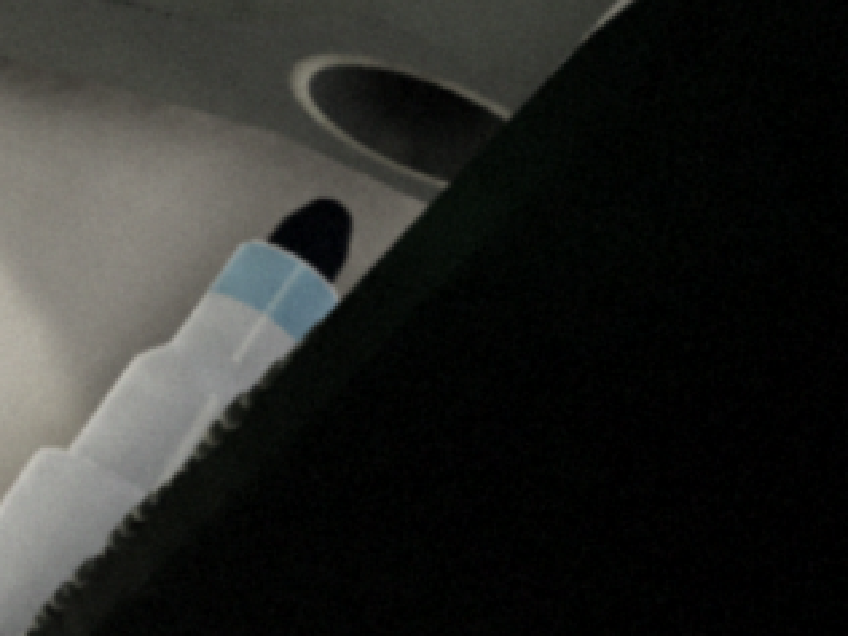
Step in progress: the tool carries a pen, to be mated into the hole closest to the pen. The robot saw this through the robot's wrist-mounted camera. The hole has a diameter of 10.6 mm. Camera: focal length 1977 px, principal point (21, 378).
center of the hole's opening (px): (425, 130)
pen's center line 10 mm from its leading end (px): (211, 391)
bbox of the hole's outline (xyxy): [308, 64, 548, 191]
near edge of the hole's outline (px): (446, 88)
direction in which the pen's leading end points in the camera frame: [0.56, -0.80, 0.21]
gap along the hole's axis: 3.6 mm
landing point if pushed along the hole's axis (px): (370, 133)
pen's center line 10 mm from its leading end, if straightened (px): (243, 414)
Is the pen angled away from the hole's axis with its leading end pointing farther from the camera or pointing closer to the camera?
farther
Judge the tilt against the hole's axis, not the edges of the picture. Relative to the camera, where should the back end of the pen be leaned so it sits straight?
Away from the camera
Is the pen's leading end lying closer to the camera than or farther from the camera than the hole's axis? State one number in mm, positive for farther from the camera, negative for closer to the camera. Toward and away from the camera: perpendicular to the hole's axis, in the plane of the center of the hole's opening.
+2.9
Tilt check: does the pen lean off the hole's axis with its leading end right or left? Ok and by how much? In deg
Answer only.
9° right
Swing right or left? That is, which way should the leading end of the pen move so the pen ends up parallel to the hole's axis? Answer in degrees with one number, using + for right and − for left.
-9
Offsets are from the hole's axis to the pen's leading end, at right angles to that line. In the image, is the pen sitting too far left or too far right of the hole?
Left
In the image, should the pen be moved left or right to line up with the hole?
Right
